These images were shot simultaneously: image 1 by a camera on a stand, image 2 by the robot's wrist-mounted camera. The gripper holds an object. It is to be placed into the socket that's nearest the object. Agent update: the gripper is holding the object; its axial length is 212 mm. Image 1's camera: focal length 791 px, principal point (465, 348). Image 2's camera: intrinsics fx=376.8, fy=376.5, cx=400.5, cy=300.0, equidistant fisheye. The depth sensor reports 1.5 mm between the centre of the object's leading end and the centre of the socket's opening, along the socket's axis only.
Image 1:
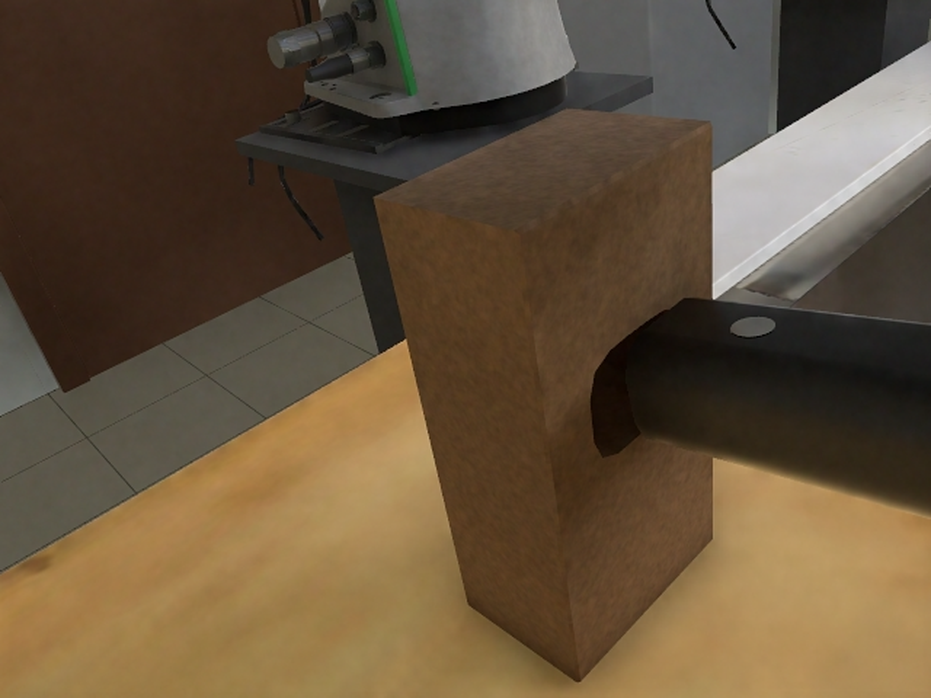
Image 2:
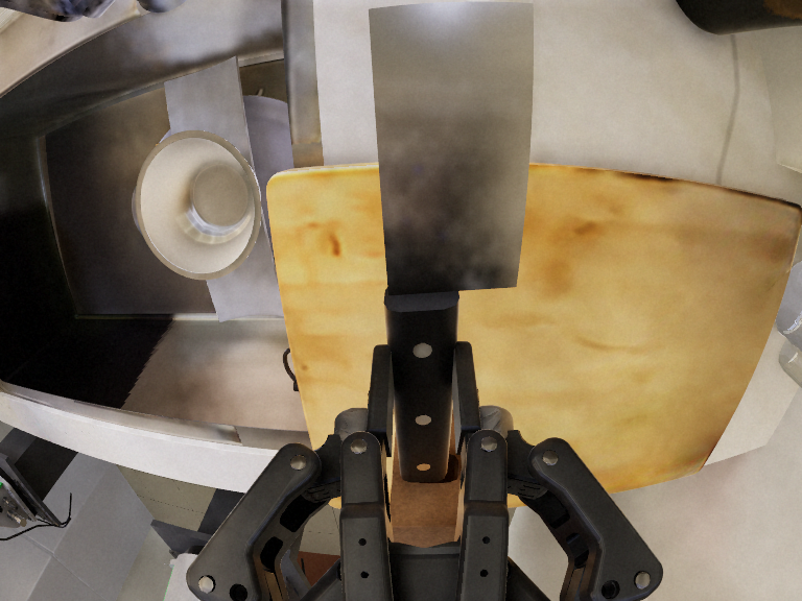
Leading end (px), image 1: (668, 365)
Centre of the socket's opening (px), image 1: (641, 381)
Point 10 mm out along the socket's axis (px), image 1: (690, 399)
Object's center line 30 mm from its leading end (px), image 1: (834, 396)
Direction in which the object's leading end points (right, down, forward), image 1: [-0.65, -0.14, 0.75]
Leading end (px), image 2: (423, 467)
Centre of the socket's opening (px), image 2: (434, 468)
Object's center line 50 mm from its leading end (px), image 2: (422, 413)
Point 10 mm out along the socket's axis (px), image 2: (434, 456)
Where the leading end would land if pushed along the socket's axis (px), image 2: (423, 469)
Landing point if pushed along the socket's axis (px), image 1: (661, 363)
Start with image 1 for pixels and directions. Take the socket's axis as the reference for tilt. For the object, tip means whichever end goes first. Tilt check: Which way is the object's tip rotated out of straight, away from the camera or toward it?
The tip is rotated 6° away from the camera.
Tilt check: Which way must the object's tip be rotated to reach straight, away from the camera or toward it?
The tip must be rotated 6° toward the camera.
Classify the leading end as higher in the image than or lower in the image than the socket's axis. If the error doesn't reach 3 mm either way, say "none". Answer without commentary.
Higher
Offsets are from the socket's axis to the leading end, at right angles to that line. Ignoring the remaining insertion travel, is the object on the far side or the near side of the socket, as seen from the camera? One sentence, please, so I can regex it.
It is on the far side.
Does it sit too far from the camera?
Yes.
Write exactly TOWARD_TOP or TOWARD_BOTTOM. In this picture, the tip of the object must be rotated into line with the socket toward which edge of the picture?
TOWARD_TOP
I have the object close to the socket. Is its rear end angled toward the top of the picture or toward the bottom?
Top
